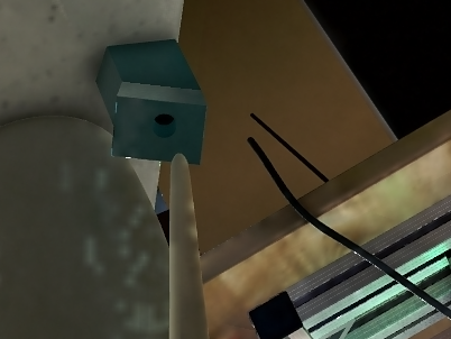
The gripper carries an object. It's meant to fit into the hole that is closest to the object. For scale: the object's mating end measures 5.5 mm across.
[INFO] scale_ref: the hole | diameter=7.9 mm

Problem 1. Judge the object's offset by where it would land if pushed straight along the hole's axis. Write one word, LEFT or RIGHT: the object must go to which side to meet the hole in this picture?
LEFT
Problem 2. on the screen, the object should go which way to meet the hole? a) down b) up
b
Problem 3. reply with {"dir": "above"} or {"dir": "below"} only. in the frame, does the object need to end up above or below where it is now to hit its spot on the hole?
{"dir": "above"}
